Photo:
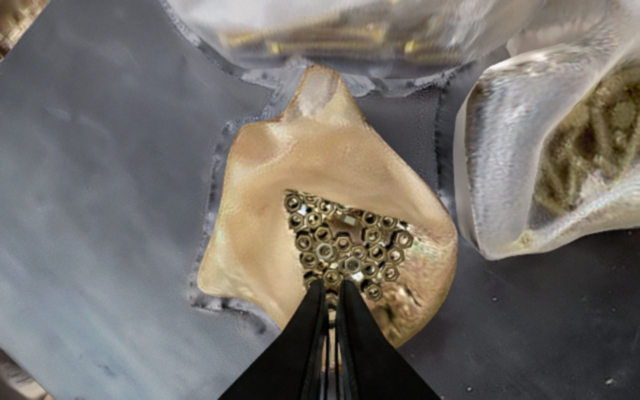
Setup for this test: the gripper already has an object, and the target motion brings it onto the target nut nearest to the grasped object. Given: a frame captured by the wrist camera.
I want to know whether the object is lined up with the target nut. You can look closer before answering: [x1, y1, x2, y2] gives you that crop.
[280, 240, 380, 340]
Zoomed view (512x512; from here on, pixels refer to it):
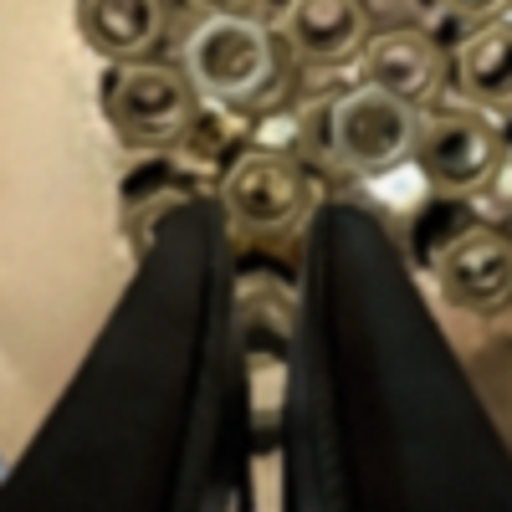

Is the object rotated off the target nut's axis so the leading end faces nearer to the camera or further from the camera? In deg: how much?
Hard to tell from this view: somewhere between 10.0° nearer and 20.0° further. I'd look again from closer, or from another side.

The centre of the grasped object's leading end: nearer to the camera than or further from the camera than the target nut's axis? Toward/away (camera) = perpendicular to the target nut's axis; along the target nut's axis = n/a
Further

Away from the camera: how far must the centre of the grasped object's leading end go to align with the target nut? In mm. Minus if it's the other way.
-2.3

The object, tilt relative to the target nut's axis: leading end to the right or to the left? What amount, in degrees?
Hard to tell from this view: somewhere between 13.0° left and 17.0° right. I'd look again from closer, or from another side.

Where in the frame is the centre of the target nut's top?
(267, 196)

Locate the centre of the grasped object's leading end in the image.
(261, 372)

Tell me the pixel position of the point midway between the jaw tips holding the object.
(260, 286)

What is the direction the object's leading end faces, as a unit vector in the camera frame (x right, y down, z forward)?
[0.04, 0.04, 1.00]

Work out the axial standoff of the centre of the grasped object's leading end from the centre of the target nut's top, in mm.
34.7

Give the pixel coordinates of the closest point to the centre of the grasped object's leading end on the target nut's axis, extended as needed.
(262, 339)

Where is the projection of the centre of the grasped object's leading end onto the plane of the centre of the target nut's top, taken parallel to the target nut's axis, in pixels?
(266, 220)
